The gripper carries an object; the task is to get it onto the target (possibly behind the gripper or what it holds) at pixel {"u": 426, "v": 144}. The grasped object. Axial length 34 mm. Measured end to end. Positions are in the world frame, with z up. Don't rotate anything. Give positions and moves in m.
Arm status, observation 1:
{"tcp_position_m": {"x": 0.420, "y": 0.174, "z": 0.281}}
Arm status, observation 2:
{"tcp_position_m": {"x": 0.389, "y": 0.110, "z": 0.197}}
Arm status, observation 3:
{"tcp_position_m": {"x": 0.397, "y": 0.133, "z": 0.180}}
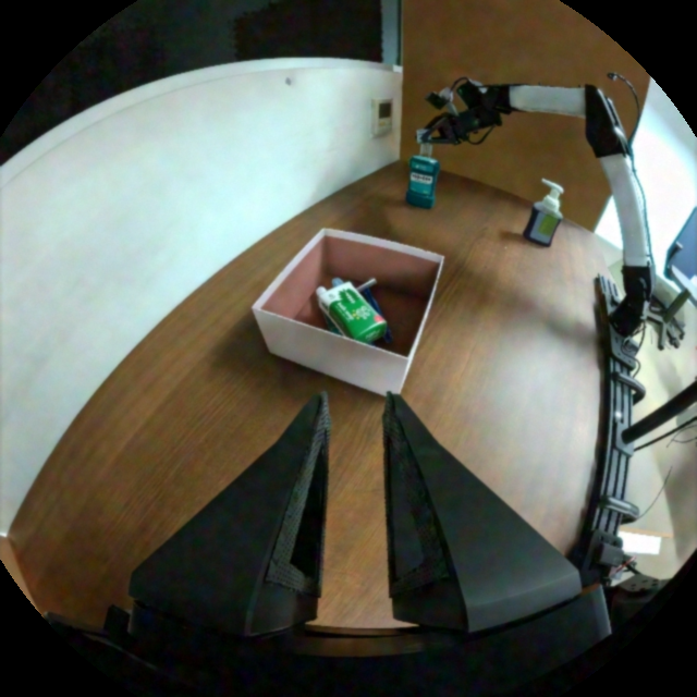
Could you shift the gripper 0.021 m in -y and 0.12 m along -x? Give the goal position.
{"x": 0.277, "y": 0.112, "z": 0.180}
